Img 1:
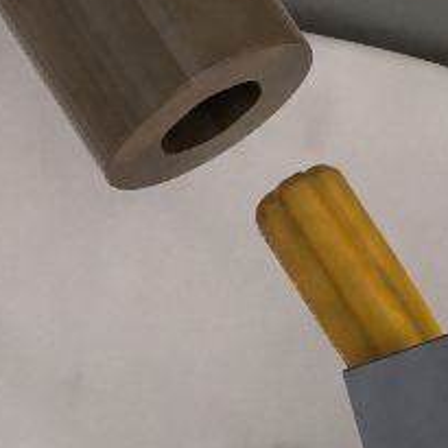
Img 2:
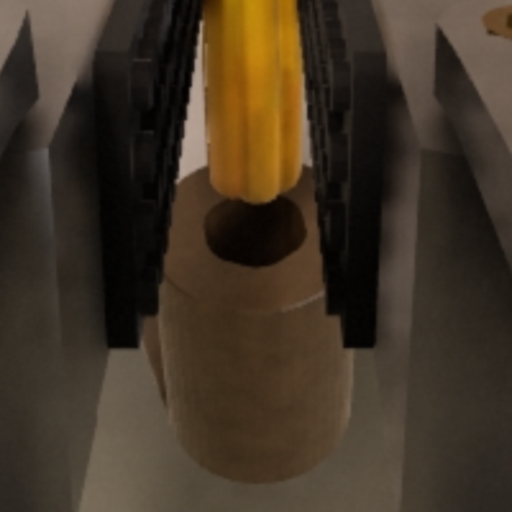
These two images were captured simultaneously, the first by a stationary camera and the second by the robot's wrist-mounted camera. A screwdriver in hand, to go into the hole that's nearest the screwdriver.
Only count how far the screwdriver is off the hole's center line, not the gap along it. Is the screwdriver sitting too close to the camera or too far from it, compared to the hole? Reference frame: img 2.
Too close
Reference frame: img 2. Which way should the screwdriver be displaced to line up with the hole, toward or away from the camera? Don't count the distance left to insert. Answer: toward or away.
away
